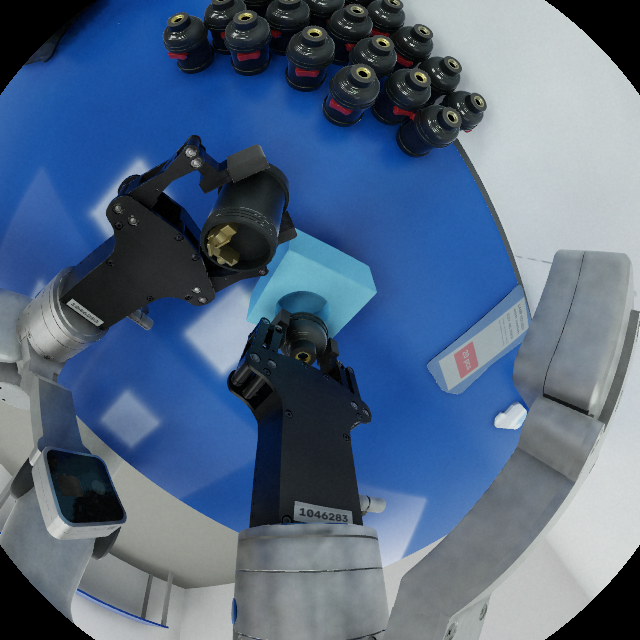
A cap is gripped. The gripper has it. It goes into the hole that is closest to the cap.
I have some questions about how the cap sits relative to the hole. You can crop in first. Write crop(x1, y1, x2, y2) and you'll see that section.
crop(240, 270, 360, 390)
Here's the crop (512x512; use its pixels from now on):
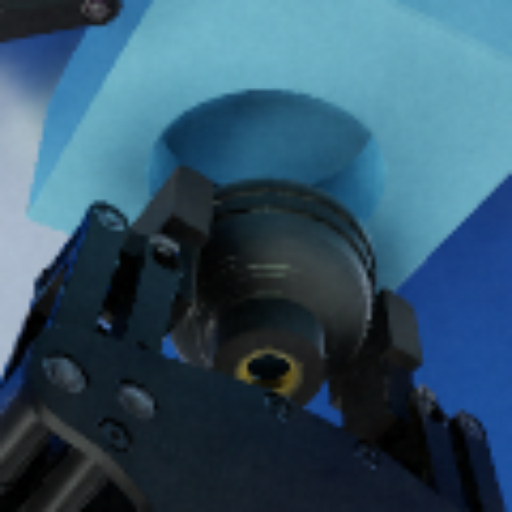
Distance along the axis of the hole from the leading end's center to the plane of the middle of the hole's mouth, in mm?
5.1 mm
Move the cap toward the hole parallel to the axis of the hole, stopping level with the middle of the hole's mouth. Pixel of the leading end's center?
(266, 249)
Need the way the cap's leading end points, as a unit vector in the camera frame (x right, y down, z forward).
[-0.06, -0.52, 0.85]
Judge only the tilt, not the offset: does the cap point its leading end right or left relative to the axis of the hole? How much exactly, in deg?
0°
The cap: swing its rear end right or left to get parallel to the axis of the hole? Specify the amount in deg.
0°
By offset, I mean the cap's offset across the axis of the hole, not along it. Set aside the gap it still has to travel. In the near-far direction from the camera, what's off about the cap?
It's too far from the camera.
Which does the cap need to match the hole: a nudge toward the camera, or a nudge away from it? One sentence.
It needs a nudge toward the camera.
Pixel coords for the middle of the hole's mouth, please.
(266, 181)
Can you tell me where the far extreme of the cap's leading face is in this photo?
(267, 355)
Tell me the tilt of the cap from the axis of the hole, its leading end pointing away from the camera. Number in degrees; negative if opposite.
15
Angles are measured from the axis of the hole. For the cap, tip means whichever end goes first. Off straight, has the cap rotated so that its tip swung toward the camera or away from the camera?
Away from the camera
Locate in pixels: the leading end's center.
(266, 270)
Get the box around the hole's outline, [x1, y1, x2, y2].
[146, 89, 386, 259]
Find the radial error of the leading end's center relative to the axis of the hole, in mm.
18.6 mm
